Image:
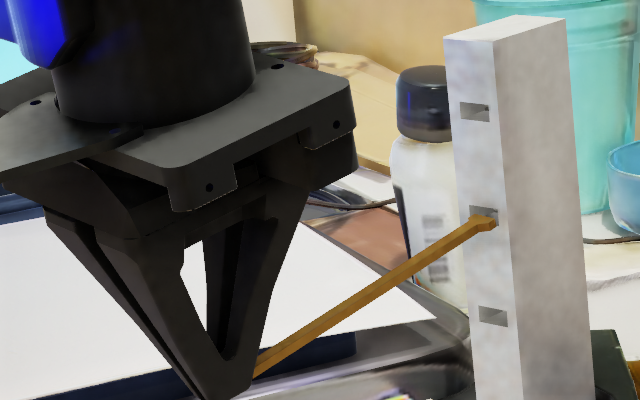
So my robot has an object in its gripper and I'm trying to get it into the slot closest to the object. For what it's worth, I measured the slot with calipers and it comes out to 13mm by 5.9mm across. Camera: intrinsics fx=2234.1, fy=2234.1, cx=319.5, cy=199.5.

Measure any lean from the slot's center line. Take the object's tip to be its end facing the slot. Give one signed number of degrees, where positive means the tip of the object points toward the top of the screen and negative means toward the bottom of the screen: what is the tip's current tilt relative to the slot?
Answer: 10
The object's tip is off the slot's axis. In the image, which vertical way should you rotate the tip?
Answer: Down
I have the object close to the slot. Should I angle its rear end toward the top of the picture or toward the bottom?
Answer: Top
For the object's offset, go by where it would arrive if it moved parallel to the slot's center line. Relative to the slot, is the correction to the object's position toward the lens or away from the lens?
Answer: Away from the lens
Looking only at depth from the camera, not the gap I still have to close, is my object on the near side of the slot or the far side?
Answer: It's on the near side.
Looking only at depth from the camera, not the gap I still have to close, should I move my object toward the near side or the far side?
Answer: Toward the far side.
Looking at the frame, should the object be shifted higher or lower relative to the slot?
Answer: Higher
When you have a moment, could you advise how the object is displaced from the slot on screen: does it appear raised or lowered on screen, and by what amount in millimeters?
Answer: Lowered, 1.6 mm
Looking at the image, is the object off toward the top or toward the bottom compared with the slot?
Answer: It's off toward the bottom of the image.
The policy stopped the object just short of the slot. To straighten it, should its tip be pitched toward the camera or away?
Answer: Its tip should be pitched away from the camera.
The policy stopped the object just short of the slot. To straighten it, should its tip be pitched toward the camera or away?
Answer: Its tip should be pitched away from the camera.
